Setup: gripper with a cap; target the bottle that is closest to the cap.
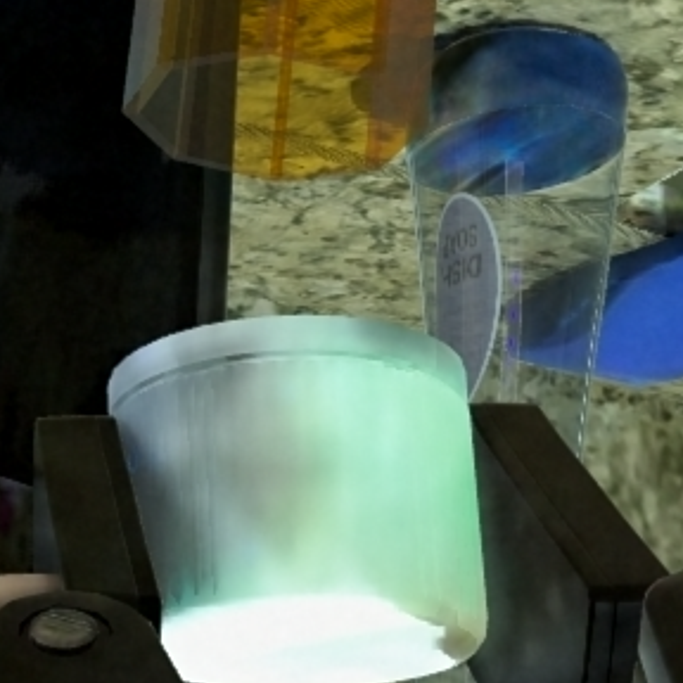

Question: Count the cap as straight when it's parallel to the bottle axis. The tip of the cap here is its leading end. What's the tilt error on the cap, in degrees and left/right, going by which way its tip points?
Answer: 7° left
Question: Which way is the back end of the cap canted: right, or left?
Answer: It's canted right.
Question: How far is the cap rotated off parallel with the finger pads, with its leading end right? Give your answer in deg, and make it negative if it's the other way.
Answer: 3
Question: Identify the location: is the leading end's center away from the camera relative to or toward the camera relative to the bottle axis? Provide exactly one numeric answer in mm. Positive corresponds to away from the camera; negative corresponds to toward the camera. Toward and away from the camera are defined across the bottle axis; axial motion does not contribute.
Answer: 9.5
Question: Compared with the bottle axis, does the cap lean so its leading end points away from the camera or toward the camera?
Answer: Away
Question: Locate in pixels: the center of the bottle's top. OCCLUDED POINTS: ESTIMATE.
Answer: [272, 119]
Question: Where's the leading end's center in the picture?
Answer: [283, 383]
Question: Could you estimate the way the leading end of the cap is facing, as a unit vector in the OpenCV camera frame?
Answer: [0.02, -0.92, 0.39]
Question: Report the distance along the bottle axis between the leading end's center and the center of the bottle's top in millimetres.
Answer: 21.4 mm
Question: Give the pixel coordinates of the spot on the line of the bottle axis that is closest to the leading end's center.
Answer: [250, 345]
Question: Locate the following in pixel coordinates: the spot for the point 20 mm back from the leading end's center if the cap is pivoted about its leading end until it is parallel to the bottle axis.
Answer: [263, 602]
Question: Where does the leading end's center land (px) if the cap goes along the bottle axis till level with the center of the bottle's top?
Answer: [303, 166]
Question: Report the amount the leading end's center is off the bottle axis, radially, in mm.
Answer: 10.0 mm
